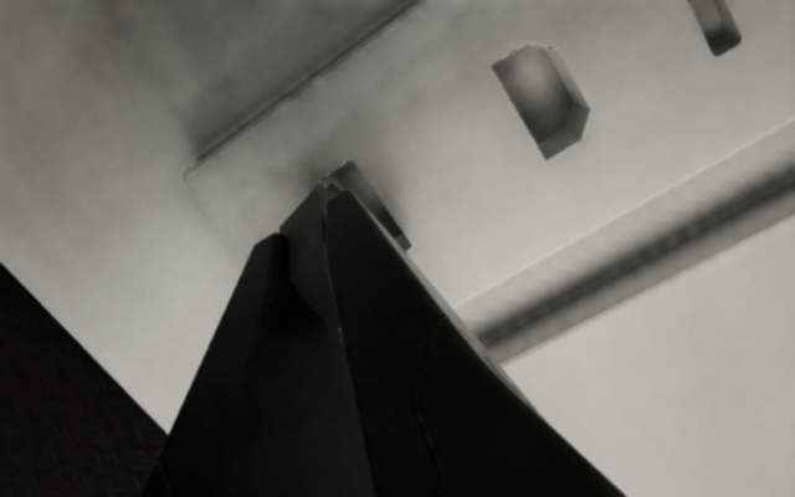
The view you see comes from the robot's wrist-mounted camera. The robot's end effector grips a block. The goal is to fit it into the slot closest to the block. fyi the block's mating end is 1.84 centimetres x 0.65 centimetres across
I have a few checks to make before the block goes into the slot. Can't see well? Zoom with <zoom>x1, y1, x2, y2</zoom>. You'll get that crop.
<zoom>230, 90, 490, 350</zoom>
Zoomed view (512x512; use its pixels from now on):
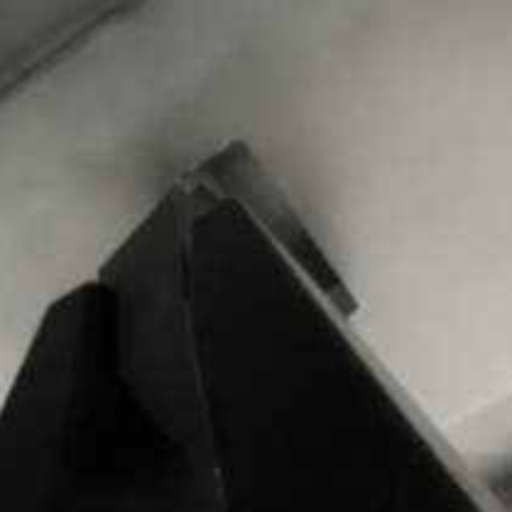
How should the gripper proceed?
Swing the block's rear end 2 degrees right, pivoting on its leading end. Twist it 13 degrees clockwise, as seen from its rear end. Shift the block 3 mm towards the camera. Then slide it straight in.
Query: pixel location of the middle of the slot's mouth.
(268, 245)
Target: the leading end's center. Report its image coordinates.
(252, 275)
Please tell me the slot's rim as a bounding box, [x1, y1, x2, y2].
[173, 136, 360, 346]
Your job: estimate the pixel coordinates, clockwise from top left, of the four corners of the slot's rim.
(173, 181), (240, 136), (360, 307), (294, 346)
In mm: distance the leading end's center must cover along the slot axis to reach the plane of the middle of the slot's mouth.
2 mm
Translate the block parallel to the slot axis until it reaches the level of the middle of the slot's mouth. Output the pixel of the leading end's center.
(255, 269)
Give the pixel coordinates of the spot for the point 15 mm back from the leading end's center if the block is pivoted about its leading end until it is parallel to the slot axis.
(229, 339)
